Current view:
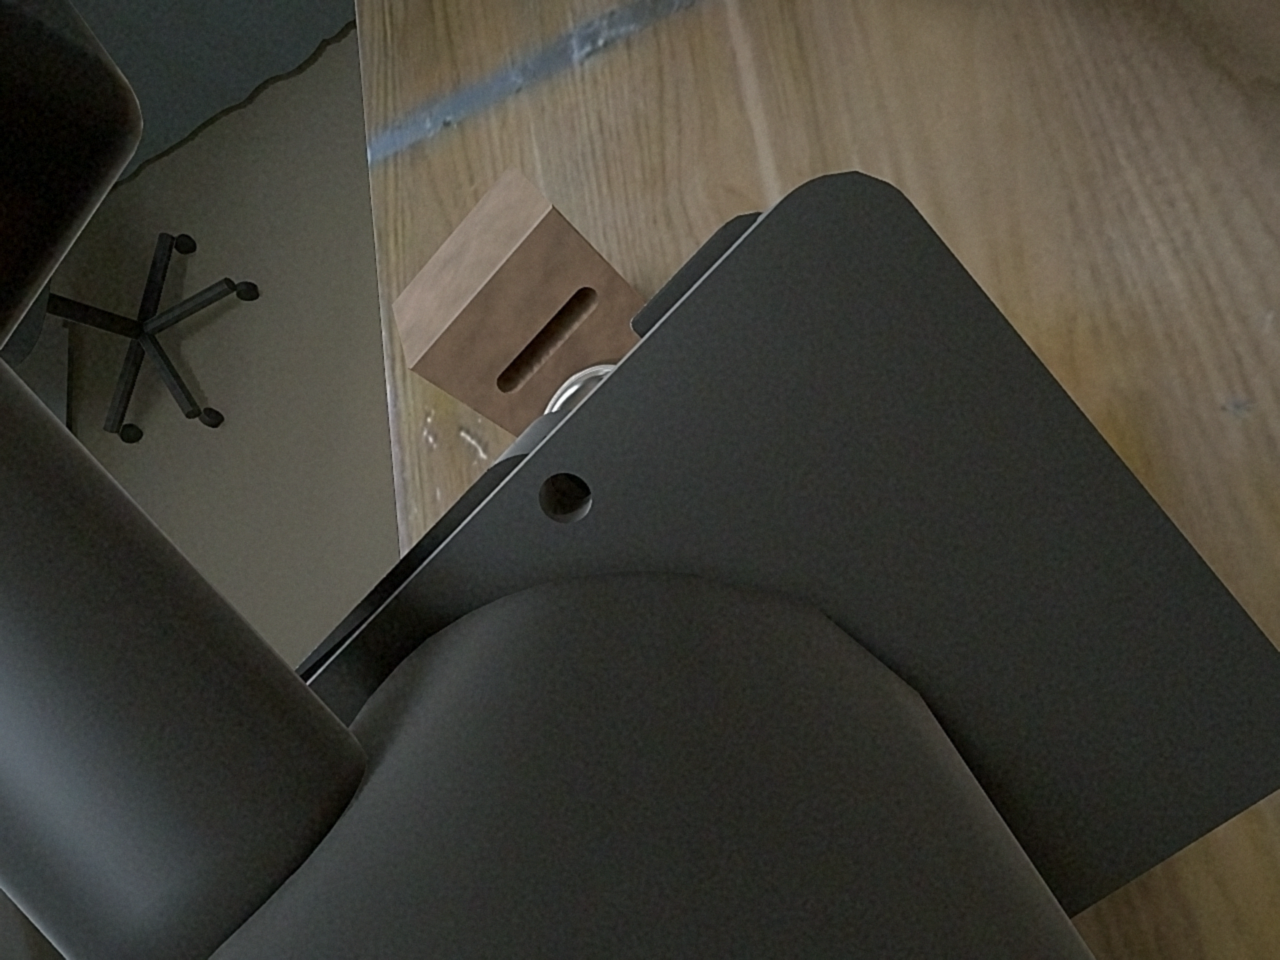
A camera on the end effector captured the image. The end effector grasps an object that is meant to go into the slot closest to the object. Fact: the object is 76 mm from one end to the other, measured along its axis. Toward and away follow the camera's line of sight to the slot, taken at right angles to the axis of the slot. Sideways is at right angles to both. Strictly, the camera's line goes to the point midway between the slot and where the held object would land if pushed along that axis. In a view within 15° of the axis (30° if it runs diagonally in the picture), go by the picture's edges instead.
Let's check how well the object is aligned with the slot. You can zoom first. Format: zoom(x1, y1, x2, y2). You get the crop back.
zoom(420, 220, 660, 460)
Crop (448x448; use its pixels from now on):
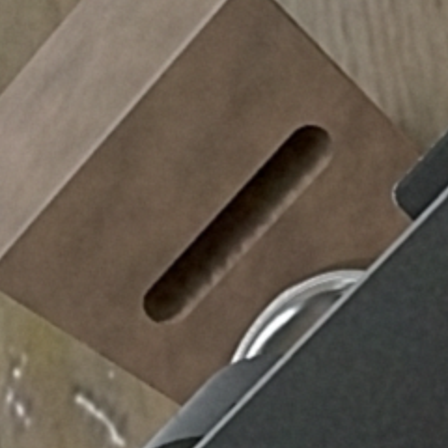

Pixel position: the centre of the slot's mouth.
[237, 227]

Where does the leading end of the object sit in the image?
[278, 306]

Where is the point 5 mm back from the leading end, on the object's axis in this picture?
[291, 325]

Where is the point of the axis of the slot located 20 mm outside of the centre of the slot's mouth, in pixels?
[273, 285]

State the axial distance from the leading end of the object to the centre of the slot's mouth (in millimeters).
19.3 mm

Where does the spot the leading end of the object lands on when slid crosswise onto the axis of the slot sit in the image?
[272, 283]

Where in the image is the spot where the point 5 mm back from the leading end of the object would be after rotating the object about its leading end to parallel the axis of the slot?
[288, 322]

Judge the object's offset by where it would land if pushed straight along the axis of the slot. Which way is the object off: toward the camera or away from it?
Away from the camera, 4.3 mm.

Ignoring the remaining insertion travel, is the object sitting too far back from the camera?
Yes.

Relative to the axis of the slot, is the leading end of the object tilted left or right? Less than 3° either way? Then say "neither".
neither

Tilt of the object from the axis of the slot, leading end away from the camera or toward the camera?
toward
